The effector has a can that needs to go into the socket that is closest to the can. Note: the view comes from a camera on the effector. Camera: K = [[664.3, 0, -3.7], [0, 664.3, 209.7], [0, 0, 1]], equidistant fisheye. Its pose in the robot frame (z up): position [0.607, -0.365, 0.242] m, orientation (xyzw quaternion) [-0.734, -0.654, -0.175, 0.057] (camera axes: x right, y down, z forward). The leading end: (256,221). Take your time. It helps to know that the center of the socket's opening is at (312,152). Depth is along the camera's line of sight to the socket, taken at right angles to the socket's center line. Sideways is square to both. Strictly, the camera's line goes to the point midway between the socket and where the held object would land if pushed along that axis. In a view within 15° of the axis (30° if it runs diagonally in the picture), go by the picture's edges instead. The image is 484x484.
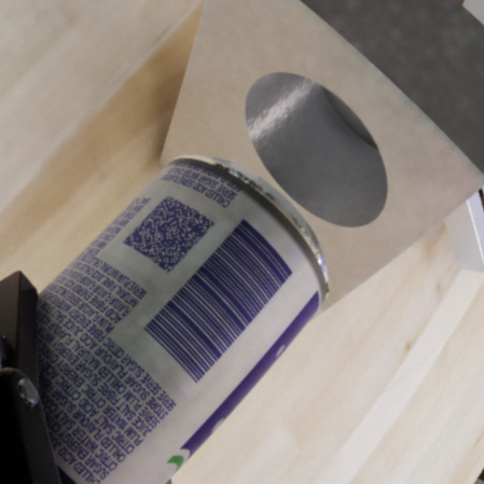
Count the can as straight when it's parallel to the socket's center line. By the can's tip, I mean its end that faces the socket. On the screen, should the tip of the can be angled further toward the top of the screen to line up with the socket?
No
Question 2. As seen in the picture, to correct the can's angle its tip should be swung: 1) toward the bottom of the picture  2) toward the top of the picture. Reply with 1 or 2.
1
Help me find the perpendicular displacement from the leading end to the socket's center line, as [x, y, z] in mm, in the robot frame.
[3.3, 1.8, -11.9]
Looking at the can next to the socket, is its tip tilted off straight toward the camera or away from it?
Its tip is tilted off toward the camera.
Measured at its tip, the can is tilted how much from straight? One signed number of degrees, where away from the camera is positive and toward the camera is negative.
-3.8°
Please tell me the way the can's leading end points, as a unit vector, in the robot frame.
[-0.58, 0.82, 0.00]
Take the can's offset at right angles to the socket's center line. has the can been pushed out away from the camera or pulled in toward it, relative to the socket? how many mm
pulled in toward the camera, 12 mm
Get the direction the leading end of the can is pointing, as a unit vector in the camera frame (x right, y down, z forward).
[0.72, -0.68, 0.15]
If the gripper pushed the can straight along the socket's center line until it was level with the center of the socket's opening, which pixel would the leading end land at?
(338,145)
